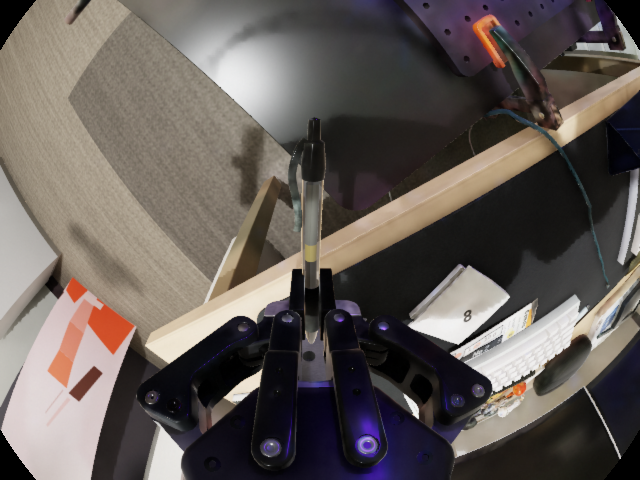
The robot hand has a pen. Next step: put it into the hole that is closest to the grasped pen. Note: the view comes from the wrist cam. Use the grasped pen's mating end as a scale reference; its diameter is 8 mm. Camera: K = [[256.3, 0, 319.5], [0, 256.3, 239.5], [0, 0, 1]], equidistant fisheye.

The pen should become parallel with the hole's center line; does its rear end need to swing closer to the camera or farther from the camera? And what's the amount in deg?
Closer, 0.2°
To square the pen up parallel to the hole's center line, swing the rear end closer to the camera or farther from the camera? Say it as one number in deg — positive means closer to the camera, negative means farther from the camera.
0.2
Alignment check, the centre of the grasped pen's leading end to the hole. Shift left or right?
Left
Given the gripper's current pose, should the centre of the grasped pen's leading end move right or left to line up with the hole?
Left
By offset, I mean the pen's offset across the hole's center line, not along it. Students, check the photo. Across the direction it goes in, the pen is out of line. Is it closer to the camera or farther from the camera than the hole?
Farther
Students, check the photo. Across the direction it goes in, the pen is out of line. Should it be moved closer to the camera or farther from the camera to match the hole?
Closer
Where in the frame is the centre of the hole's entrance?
(308, 356)
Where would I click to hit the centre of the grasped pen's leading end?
(311, 341)
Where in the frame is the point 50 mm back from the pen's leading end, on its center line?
(311, 290)
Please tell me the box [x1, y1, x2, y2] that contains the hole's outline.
[302, 350, 315, 361]
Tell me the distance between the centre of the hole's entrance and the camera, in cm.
19.9 cm
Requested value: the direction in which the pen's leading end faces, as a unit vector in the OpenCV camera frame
[-0.03, 0.86, 0.51]
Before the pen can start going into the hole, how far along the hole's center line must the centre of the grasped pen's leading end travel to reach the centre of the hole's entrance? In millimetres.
16.0 mm
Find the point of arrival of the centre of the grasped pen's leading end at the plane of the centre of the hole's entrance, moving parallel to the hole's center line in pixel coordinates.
(311, 354)
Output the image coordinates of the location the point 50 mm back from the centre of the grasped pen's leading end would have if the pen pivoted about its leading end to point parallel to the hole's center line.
(310, 290)
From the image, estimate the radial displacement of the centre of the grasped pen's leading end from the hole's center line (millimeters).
2.8 mm
